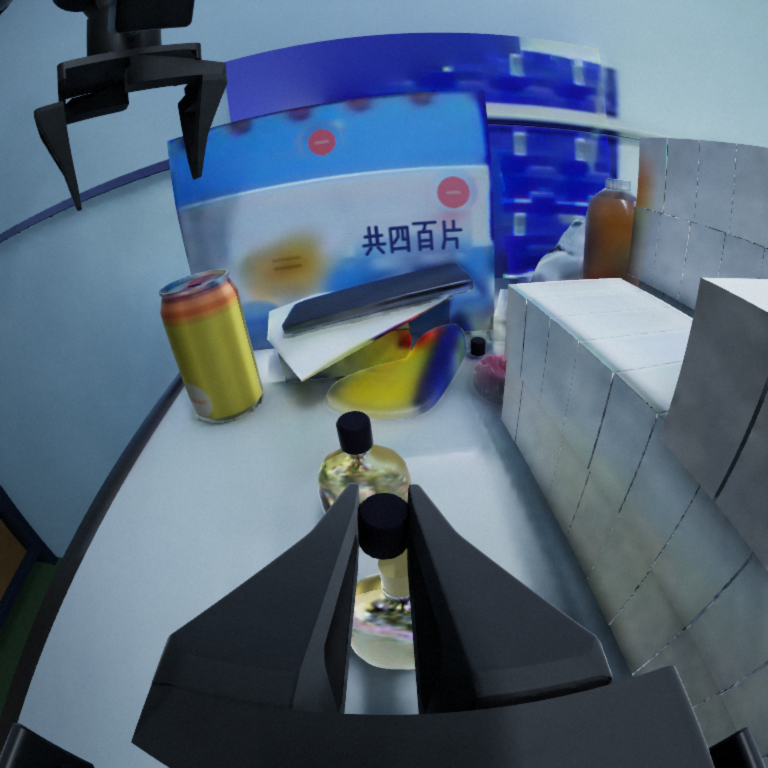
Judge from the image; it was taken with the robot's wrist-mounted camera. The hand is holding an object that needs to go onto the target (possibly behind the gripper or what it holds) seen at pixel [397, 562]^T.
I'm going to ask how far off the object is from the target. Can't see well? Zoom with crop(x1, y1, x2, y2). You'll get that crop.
crop(330, 480, 450, 600)
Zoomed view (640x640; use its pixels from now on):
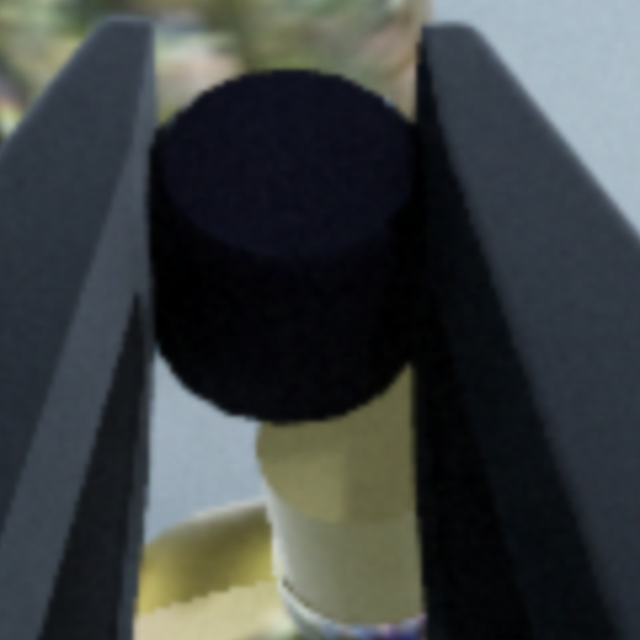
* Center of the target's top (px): [359, 438]
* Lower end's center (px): [286, 320]
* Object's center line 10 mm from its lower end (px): [288, 208]
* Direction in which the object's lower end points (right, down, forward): [-0.01, 0.86, 0.51]
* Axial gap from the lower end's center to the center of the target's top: 3.8 mm
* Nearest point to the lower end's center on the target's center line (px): [353, 400]
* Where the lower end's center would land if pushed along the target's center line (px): [293, 359]
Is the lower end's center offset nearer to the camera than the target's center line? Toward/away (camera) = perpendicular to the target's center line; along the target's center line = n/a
No
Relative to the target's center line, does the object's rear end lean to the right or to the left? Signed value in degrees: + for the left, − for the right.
-6
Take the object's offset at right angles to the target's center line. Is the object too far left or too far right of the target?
left
